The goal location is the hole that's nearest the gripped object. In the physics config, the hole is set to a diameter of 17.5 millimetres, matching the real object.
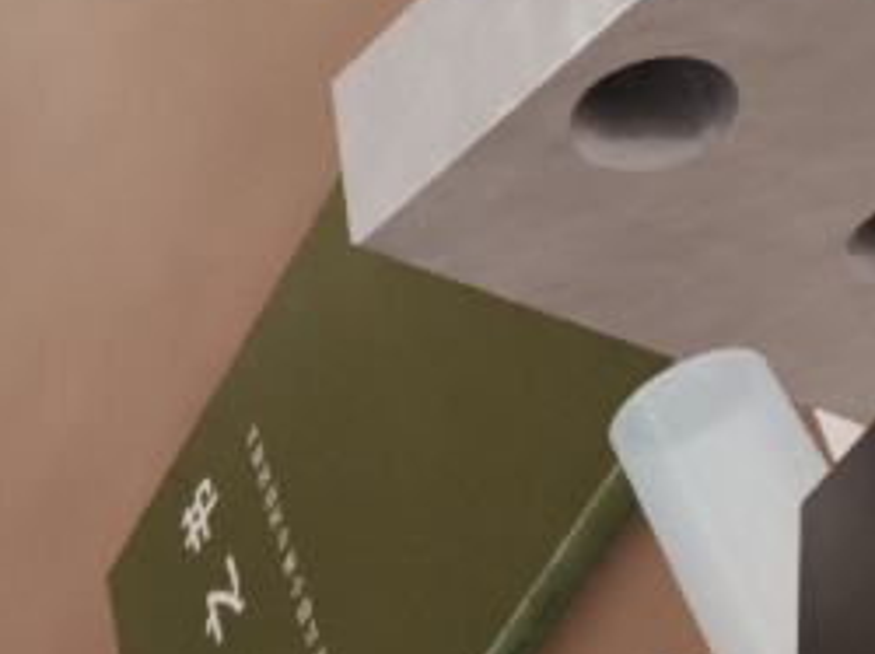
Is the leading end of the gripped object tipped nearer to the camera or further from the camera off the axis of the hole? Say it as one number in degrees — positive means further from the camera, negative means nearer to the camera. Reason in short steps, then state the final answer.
If it were straight, the gripped object would be seen about 61° from end-on
It's seen about 65° from end-on
Its rear end leans 65 - 61 = 4° further from the camera, so its leading end points nearer to the camera
Answer: -4
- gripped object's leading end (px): (689, 403)
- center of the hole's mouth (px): (654, 115)
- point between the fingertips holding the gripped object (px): (825, 638)
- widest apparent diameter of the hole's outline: 175 px
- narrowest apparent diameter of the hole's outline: 108 px
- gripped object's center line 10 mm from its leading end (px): (741, 500)
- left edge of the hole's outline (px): (569, 138)
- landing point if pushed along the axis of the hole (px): (616, 128)
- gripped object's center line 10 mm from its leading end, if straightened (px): (716, 506)
